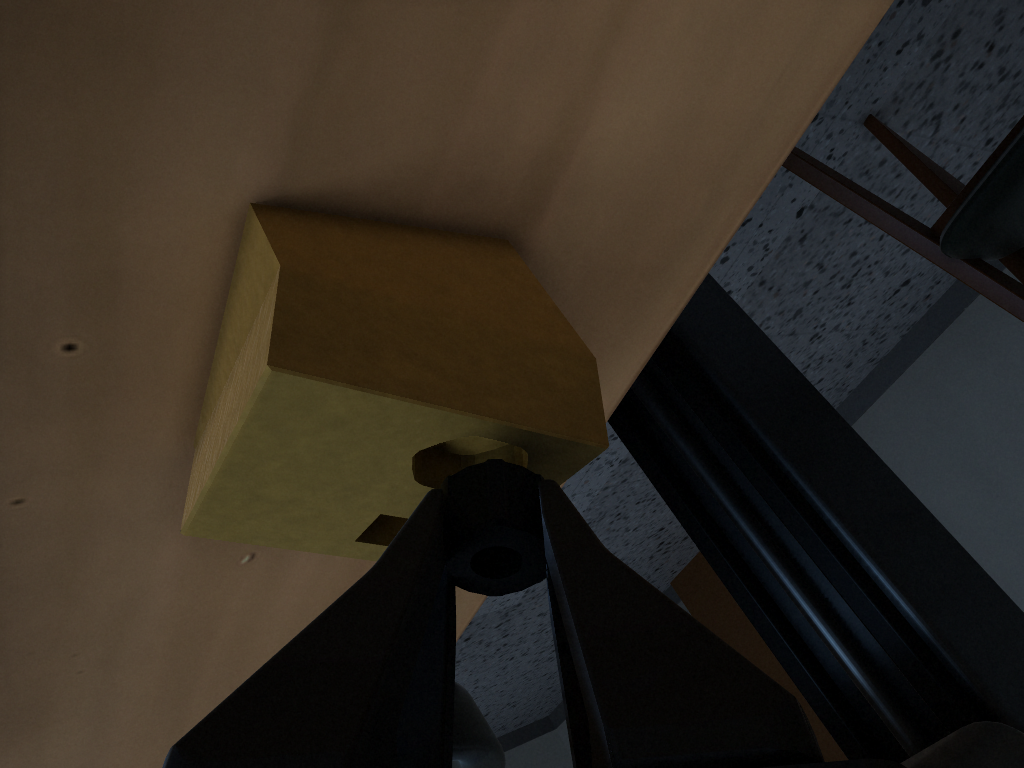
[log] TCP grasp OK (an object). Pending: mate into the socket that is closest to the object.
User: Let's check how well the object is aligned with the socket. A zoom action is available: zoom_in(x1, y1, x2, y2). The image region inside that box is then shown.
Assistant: zoom_in(360, 360, 630, 630)
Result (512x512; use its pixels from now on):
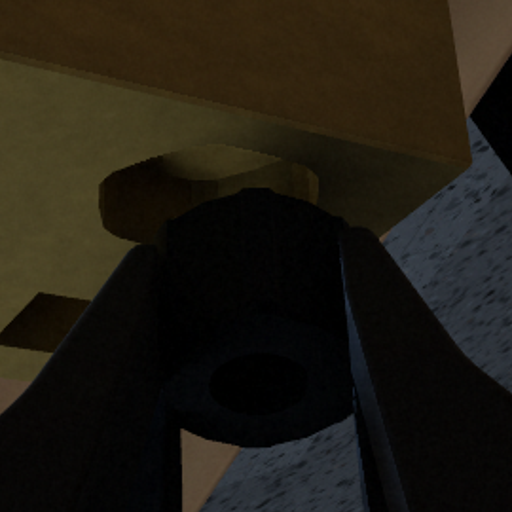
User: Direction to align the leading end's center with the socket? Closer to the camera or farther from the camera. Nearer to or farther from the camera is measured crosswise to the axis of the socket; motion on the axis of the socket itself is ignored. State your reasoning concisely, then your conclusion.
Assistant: Leading end at (253,255), socket at (208,203)
Gap along the axis ≈ 8.0 mm
Pushed straight in, it lands at (249,185)
Its miss has a component of 15.2 px closer to the camera
Scale that way ≈ 4.51 px/mm
Offset = 15.2 / 4.51 = 3.4 mm
Final answer: farther
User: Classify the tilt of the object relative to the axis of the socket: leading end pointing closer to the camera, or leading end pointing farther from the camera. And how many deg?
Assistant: farther, 16°
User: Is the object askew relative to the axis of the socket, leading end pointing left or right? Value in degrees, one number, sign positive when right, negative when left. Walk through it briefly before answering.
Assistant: Leading end at (253,255)
10 mm back along its center line: (256,334)
If it were straight, that would be at (258,349)
The difference has a component of 1.2 px left
At about 10.38 px/mm, that's 1.2 / 10.38 = 0.1 mm
Its rear end leans asin(0.1 / 10) = 1° that way, so its leading end points right
Final answer: 1
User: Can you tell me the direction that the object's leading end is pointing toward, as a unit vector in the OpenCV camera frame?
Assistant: [-0.05, -0.65, 0.76]
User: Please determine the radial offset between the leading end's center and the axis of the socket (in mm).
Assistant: 5.5 mm
